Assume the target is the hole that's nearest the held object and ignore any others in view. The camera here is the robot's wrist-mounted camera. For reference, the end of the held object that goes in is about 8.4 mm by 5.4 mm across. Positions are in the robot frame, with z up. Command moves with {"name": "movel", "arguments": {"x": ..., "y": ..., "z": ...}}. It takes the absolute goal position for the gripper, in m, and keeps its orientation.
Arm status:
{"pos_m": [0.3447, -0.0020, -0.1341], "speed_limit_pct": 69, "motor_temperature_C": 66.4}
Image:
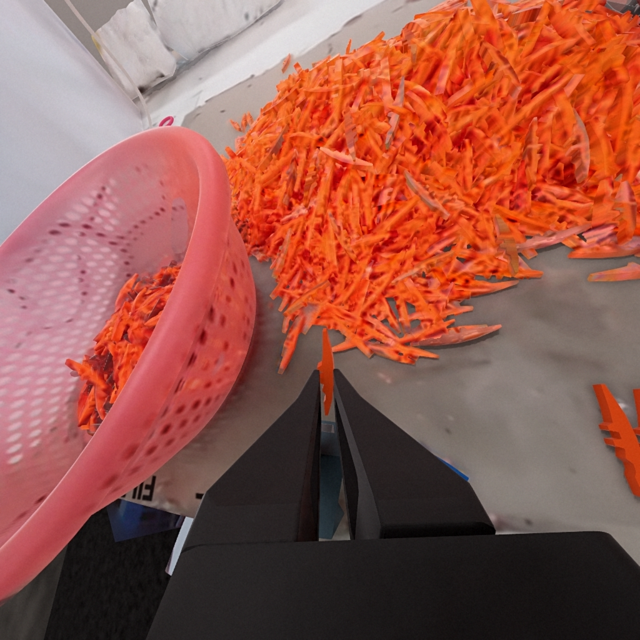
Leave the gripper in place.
{"name": "movel", "arguments": {"x": 0.3447, "y": -0.0020, "z": -0.1341}}
